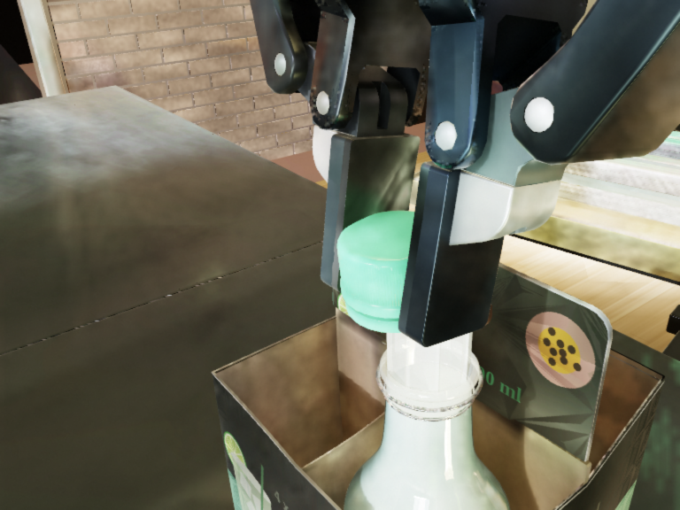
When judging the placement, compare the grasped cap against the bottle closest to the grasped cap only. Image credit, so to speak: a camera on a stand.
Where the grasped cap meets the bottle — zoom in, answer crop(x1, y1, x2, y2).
crop(230, 140, 520, 430)
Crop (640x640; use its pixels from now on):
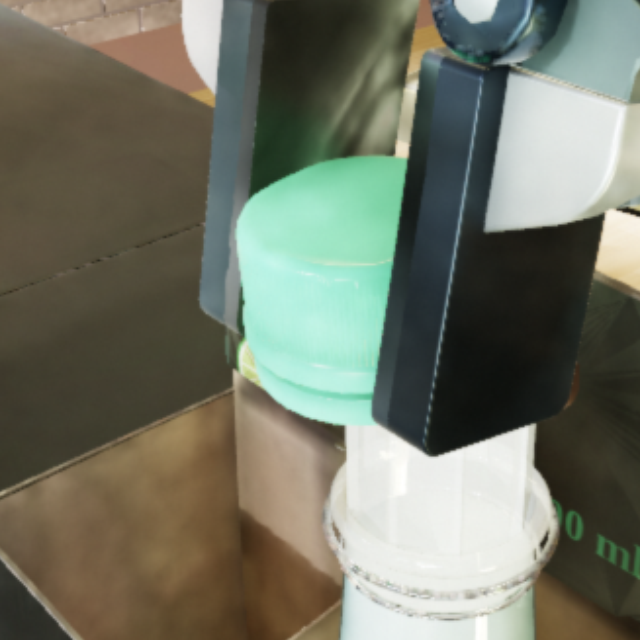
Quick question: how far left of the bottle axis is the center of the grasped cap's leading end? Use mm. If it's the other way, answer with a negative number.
7.5
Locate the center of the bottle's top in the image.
(441, 395)
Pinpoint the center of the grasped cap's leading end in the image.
(371, 354)
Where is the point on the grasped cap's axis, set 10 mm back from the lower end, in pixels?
(364, 275)
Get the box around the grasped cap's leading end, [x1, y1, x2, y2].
[256, 292, 488, 426]
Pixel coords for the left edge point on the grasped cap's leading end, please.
(256, 358)
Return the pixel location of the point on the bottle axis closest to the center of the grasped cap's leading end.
(442, 354)
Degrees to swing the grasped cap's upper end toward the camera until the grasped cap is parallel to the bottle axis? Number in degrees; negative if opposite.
-3
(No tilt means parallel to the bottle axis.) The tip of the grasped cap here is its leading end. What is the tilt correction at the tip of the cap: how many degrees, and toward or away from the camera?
3° toward the camera
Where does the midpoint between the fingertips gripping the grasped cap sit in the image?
(373, 362)
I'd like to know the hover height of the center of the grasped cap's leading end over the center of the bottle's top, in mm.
5.3 mm
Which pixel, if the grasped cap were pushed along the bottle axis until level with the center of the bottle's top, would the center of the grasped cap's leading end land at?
(371, 395)
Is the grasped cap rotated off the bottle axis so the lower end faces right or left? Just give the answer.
Right
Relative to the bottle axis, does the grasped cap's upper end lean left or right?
Left
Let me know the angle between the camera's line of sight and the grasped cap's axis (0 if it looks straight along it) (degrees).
55°
